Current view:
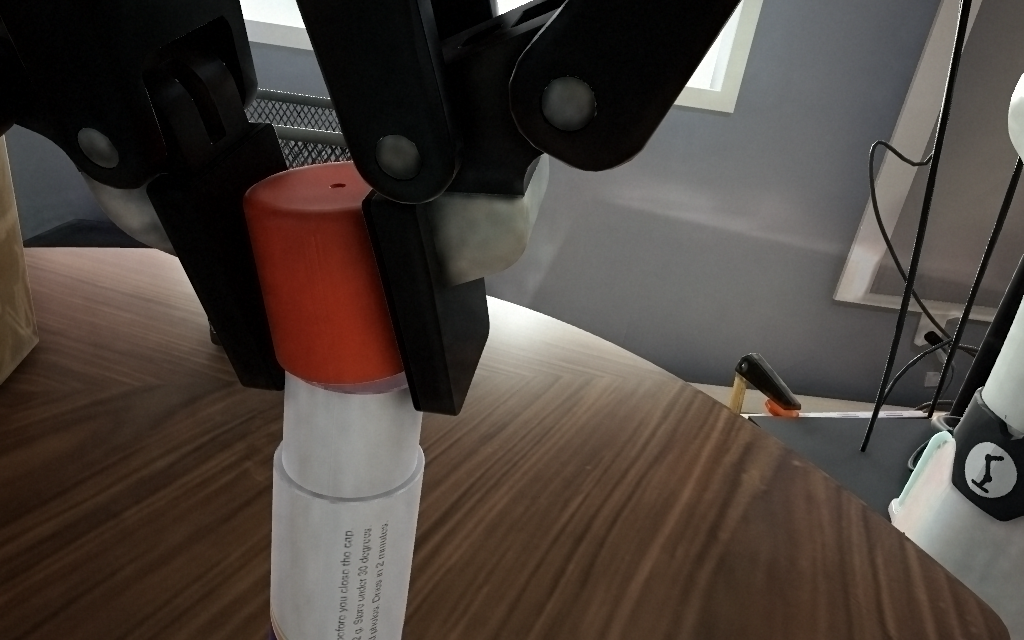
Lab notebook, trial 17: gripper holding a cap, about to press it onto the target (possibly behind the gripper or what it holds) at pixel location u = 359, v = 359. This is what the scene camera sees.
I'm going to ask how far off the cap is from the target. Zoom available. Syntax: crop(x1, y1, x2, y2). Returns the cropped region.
crop(190, 170, 490, 470)
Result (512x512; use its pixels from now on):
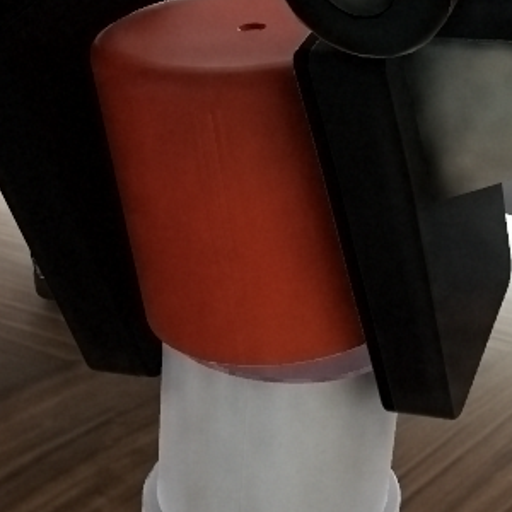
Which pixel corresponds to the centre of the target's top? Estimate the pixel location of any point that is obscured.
x=288, y=323
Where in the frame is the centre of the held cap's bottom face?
x=291, y=288
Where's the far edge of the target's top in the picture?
x=292, y=274
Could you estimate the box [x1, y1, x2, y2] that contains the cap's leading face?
[146, 224, 431, 368]
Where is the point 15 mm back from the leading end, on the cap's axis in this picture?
x=269, y=144
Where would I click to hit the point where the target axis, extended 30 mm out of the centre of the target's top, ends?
x=311, y=17
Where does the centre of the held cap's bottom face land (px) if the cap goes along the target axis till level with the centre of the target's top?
x=289, y=325
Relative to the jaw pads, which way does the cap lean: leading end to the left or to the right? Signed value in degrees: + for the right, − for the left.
-1
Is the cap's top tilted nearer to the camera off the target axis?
Yes
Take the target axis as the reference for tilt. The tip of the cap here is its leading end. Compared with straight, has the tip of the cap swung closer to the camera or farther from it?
farther
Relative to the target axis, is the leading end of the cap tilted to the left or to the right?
Right
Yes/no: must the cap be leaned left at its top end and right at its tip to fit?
no
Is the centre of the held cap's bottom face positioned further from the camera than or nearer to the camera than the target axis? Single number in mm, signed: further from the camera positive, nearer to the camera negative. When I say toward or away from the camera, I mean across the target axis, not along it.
0
